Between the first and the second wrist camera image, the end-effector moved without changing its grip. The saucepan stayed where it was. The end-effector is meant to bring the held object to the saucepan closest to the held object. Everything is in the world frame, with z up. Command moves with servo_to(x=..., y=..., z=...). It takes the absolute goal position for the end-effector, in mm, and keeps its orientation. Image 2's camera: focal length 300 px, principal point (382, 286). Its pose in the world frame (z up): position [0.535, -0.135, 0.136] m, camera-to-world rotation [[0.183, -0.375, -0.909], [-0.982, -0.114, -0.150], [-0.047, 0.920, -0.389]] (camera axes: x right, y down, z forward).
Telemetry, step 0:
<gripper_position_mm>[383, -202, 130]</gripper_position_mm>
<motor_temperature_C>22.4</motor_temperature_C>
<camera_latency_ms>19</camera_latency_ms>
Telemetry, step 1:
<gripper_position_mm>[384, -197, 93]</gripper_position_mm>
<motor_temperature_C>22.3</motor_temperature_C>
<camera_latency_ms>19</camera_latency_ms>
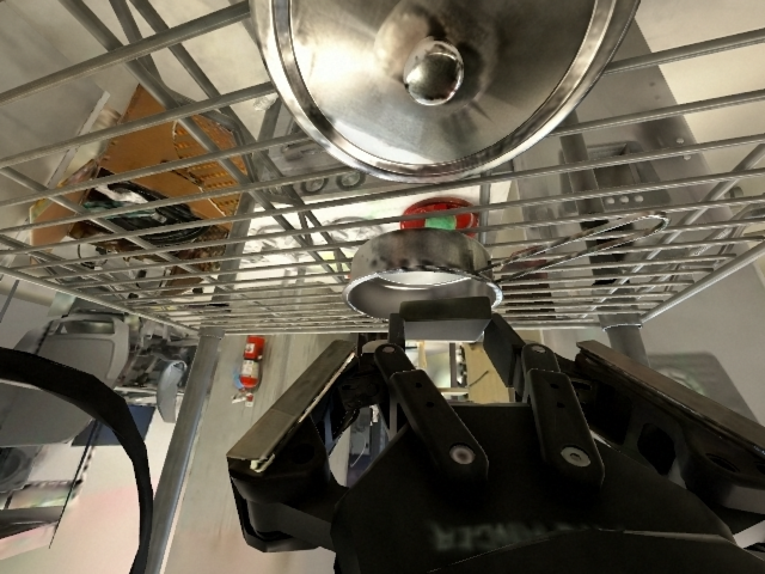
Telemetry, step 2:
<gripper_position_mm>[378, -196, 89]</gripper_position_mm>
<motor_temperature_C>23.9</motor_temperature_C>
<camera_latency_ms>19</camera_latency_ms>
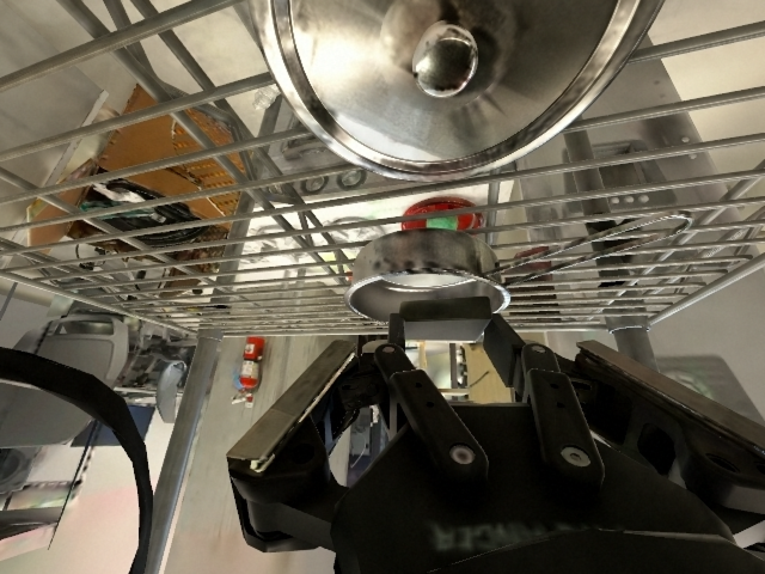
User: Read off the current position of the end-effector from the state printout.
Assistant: [378, -196, 89]
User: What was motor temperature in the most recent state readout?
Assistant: 23.9 C
